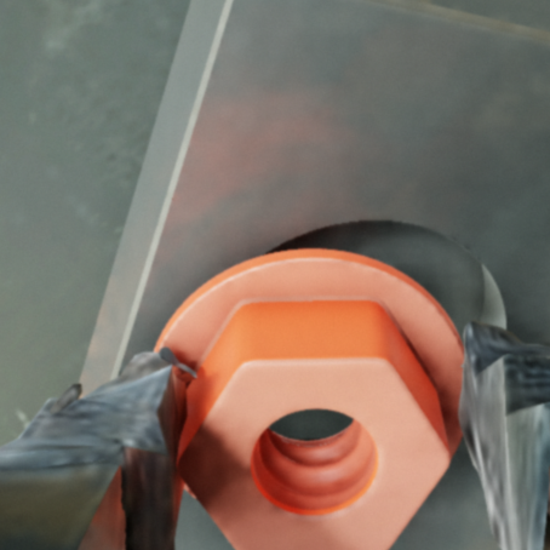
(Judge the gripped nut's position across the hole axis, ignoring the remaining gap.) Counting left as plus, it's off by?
6 mm

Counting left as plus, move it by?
-6 mm

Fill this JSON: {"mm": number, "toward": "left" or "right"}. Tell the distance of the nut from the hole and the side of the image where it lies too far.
{"mm": 6, "toward": "left"}

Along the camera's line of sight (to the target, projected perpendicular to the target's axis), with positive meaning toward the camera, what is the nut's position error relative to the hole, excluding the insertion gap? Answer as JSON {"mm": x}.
{"mm": 7}

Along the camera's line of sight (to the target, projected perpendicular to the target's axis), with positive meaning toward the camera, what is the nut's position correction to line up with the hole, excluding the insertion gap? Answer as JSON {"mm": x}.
{"mm": -7}

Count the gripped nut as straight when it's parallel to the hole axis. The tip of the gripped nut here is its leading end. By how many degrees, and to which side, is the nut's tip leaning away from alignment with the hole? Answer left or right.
7 degrees, right

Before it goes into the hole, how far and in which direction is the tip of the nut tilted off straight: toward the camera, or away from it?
9° away from the camera

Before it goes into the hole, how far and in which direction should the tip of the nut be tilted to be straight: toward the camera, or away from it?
9° toward the camera
